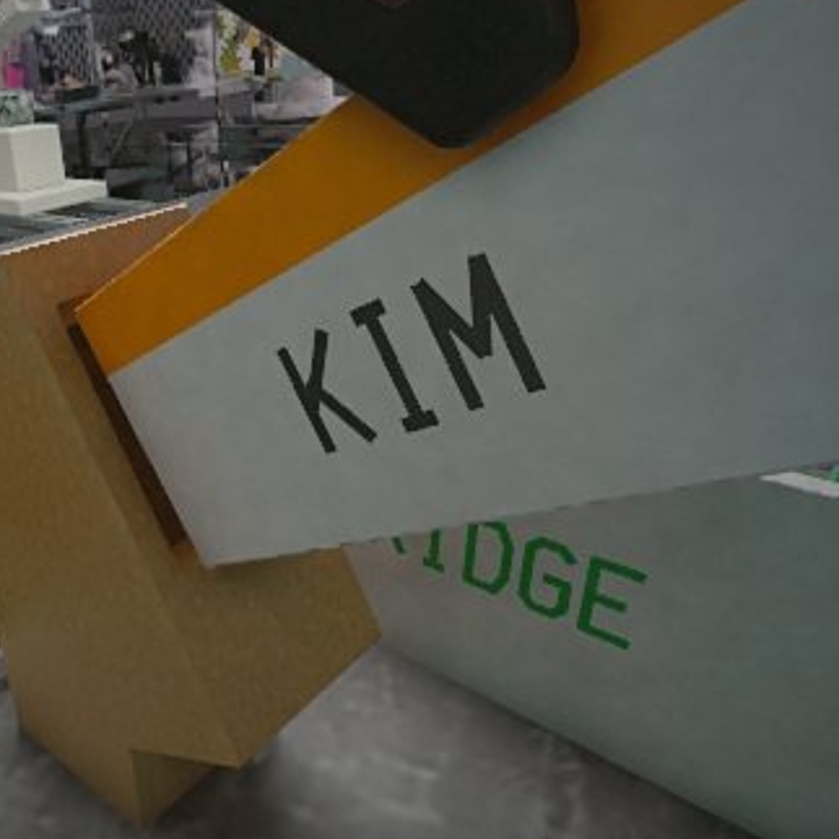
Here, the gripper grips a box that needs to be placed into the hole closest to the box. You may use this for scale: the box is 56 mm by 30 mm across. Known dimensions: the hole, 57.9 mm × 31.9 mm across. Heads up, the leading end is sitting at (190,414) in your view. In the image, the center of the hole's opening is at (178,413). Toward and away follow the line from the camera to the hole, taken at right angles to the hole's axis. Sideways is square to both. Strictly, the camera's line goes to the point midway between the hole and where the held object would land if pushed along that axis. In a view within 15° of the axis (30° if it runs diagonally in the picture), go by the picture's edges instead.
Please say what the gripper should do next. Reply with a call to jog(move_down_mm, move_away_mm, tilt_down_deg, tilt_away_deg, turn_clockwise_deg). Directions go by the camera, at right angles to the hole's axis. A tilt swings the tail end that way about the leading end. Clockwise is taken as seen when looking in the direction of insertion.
jog(-1.2, -1.5, 0, -1, 2)

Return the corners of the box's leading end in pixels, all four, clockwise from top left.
(70,312), (178,269), (295,502), (204,570)

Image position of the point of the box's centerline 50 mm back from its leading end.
(381,330)

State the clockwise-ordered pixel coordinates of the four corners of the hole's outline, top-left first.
(53,304), (173,265), (285,507), (183,575)

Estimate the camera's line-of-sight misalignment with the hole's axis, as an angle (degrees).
38°

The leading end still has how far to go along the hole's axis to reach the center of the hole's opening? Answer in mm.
1.9 mm

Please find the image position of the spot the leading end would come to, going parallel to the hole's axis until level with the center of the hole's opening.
(185,416)
